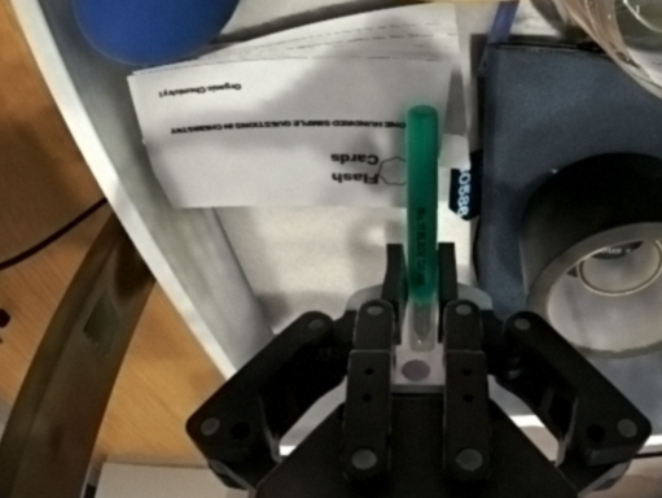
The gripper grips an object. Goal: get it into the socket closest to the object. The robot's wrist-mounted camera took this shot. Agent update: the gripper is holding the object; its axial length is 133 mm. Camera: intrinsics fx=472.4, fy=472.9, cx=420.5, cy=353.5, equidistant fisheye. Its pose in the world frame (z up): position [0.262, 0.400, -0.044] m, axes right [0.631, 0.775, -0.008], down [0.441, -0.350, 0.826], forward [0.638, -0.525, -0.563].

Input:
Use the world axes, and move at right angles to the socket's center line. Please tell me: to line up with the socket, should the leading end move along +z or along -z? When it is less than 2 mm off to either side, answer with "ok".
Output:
ok
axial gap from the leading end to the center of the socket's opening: 18.9 mm
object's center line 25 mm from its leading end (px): (422, 320)
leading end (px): (422, 350)
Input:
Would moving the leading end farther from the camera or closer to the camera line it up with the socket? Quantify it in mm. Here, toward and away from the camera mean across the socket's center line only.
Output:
0.1 mm closer
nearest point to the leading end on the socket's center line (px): (415, 350)
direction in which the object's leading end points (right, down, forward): [0.00, 0.55, 0.84]
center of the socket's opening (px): (415, 370)
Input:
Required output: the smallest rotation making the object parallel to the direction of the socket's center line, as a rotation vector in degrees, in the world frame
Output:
[-1, -1, 0]
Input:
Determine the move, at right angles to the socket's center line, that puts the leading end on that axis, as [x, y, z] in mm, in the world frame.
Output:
[-2.2, -2.7, 0.2]
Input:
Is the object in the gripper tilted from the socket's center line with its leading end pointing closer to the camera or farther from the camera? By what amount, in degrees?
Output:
1° farther
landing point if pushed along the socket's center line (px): (422, 370)
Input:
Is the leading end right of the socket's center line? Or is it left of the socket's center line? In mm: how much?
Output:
3.5 mm right
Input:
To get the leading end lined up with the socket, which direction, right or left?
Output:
left
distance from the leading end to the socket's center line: 3.5 mm
